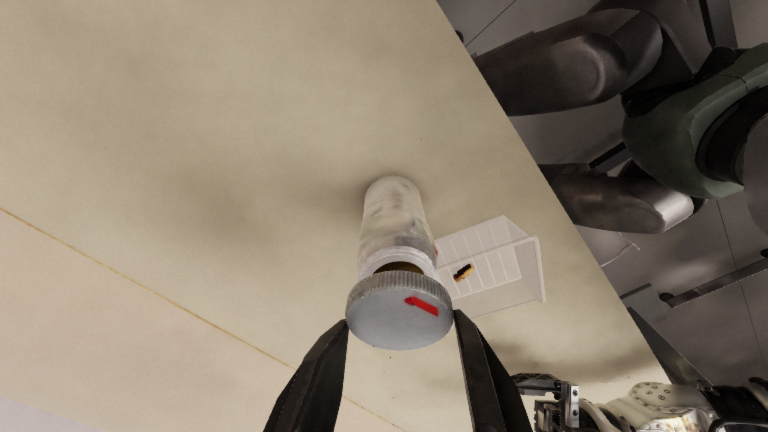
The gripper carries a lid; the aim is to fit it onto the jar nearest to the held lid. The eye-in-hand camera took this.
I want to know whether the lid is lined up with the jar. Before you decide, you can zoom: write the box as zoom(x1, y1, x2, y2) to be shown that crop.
zoom(280, 180, 480, 380)
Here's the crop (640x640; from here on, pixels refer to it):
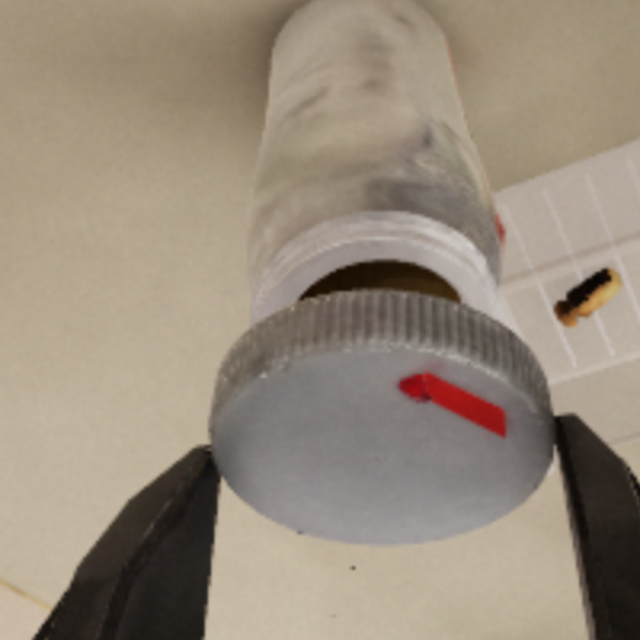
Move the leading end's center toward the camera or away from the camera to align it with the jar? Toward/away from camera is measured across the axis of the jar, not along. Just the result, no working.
Away
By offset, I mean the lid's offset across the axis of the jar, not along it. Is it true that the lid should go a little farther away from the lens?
Yes
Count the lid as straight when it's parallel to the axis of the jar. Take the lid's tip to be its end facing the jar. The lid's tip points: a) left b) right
b
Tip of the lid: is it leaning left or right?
Right.
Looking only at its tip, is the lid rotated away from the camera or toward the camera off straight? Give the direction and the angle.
Toward the camera, 5.3°
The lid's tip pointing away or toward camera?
toward
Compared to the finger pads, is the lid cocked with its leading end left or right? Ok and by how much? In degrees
1.0° left
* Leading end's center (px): (379, 403)
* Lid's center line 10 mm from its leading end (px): (380, 463)
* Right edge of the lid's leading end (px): (548, 402)
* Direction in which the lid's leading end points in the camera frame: [0.04, -0.57, 0.82]
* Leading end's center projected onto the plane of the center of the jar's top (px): (374, 313)
